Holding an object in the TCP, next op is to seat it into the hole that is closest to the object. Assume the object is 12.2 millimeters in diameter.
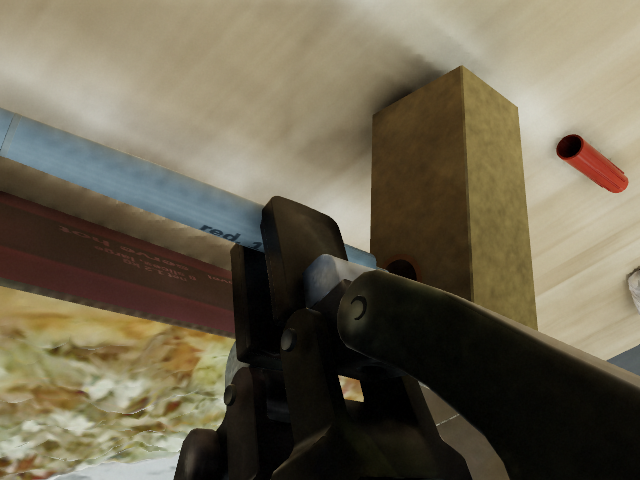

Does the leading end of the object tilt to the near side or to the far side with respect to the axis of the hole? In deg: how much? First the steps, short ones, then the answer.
Leading end at (388, 275)
50 mm back along its center line: (252, 224)
If it were straight, that would be at (254, 237)
The difference has a component of 6.5 px to the far side
At about 1.86 px/mm, that's 6.5 / 1.86 = 3.5 mm
Its back end leans asin(3.5 / 50) = 4° that way, so its leading end points to the near side
Final answer: 4 deg to the near side
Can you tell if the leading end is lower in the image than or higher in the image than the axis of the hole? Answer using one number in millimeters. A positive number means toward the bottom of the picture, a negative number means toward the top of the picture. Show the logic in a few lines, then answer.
Leading end at (388, 275), hole at (397, 283)
Gap along the axis ≈ 2.6 mm
Pushed straight in, it lands at (393, 276)
Its miss has a component of 5.5 px toward the top of the picture
Scale that way ≈ 3.14 px/mm
Offset = 5.5 / 3.14 = 1.8 mm
Final answer: -1.8
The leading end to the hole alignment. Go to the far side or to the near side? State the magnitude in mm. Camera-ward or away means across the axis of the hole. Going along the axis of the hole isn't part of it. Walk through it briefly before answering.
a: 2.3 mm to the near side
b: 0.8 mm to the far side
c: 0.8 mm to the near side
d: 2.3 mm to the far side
Leading end at (388, 275), hole at (397, 283)
Gap along the axis ≈ 2.6 mm
Pushed straight in, it lands at (393, 276)
Its miss has a component of 5.3 px to the far side
Scale that way ≈ 2.3 px/mm
Offset = 5.3 / 2.3 = 2.3 mm
Final answer: a
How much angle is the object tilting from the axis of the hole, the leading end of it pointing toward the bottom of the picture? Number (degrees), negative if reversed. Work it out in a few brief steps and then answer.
Leading end at (388, 275)
50 mm back along its center line: (252, 224)
If it were straight, that would be at (254, 237)
The difference has a component of 11.7 px toward the top of the picture
At about 3.85 px/mm, that's 11.7 / 3.85 = 3.0 mm
Its back end leans asin(3.0 / 50) = 3° that way, so its leading end points toward the bottom of the picture
Final answer: 3
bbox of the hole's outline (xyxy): [379, 259, 416, 308]
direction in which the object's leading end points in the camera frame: [0.79, 0.30, 0.53]
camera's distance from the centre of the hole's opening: 15.6 cm
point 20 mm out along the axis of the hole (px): (351, 270)
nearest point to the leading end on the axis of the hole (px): (391, 282)
